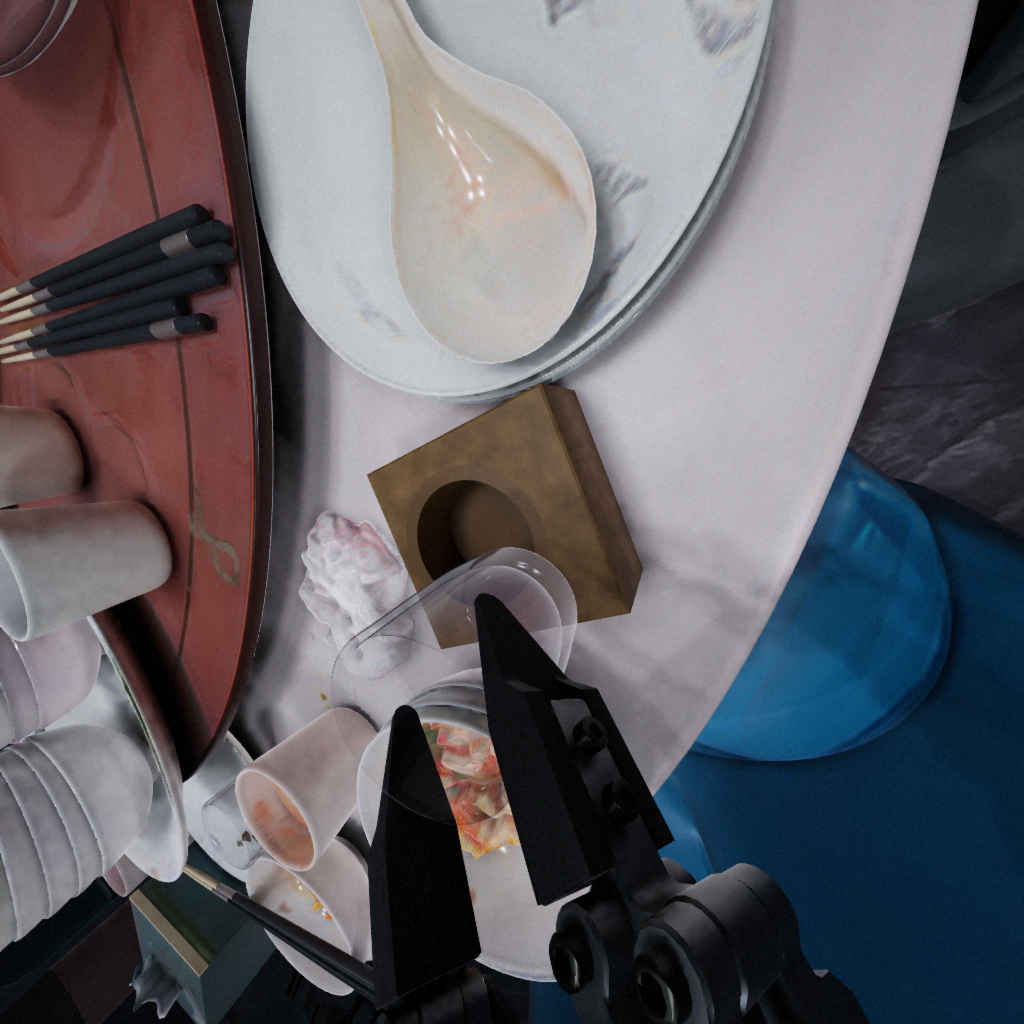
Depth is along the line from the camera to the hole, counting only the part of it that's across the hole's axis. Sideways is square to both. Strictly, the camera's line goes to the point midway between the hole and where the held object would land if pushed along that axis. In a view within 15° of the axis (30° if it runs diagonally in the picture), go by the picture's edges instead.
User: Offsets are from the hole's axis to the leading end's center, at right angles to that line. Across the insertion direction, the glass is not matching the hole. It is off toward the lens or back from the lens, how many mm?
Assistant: Toward the lens, 1 mm.
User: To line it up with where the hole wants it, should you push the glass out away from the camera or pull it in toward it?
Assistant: Push out
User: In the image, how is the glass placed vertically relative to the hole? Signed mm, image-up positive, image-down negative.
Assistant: -30 mm
